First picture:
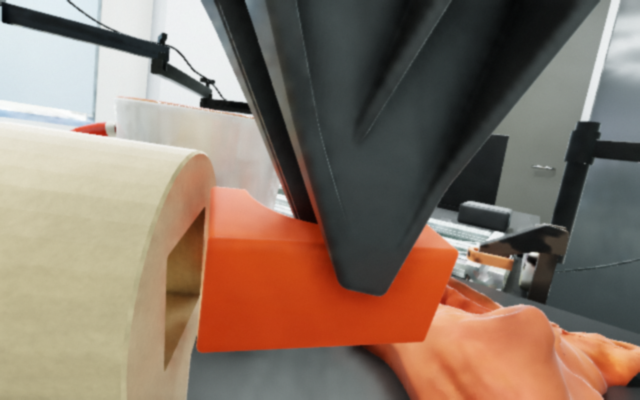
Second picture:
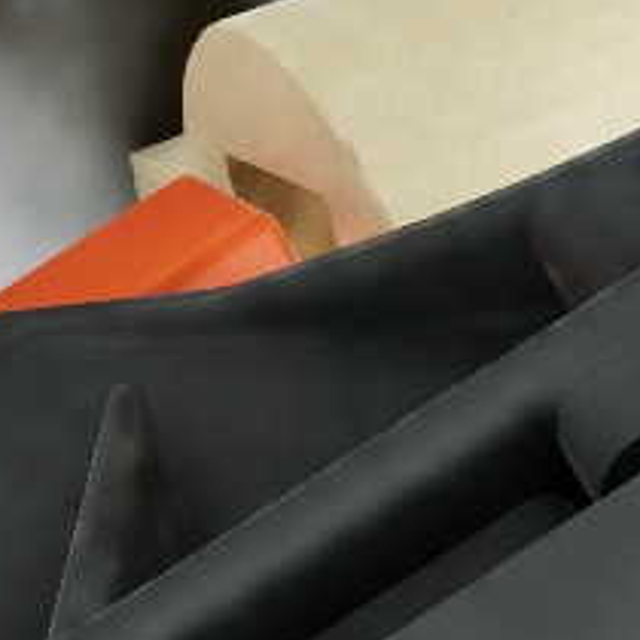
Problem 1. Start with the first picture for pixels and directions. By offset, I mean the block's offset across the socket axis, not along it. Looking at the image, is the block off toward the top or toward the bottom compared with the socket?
It's off toward the top of the image.

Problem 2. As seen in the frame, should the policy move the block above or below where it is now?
Below

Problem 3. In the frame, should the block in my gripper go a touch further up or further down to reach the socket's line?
down

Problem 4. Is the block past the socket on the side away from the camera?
No

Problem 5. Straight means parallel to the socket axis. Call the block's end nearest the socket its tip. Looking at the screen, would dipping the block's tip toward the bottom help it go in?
No

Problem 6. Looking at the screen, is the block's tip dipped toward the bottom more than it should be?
Yes

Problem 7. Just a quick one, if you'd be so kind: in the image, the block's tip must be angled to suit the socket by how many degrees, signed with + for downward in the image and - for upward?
-5°

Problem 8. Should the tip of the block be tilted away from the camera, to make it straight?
Yes

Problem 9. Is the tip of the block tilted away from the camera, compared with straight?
No
